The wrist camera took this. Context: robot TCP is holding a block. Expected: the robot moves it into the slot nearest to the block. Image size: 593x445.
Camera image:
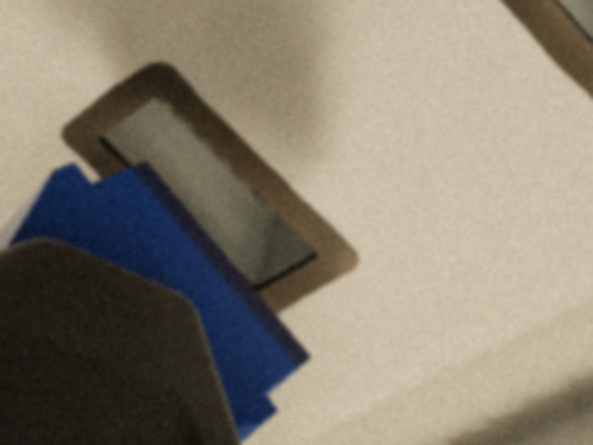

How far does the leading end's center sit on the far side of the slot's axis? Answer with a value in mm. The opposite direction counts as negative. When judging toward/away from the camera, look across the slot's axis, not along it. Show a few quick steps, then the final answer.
Leading end at [200, 283], slot at [209, 197]
Gap along the axis ≈ 12.7 mm
Pushed straight in, it lands at [230, 180]
Its miss has a component of 22.9 px towards the camera
Scale that way ≈ 9.78 px/mm
Offset = 22.9 / 9.78 = 2.3 mm
Answer: -2.3
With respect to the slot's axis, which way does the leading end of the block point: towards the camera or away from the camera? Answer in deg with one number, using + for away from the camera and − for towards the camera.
16
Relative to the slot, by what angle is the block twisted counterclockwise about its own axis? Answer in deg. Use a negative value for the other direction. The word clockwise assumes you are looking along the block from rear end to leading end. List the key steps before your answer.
Across its leading end, its midline runs from [121, 187] to [283, 383]
Matched to the slot, that would run from [136, 174] to [265, 395]
So it's rolled about 11° counterclockwise
Answer: 11
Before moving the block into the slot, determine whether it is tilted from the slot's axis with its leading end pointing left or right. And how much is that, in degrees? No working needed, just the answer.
22 degrees right
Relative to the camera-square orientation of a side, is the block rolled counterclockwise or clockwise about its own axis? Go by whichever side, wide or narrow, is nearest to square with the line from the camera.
Counterclockwise
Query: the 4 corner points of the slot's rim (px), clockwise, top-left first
[95, 139], [160, 93], [322, 255], [254, 295]
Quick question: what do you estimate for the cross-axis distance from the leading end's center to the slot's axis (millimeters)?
2.6
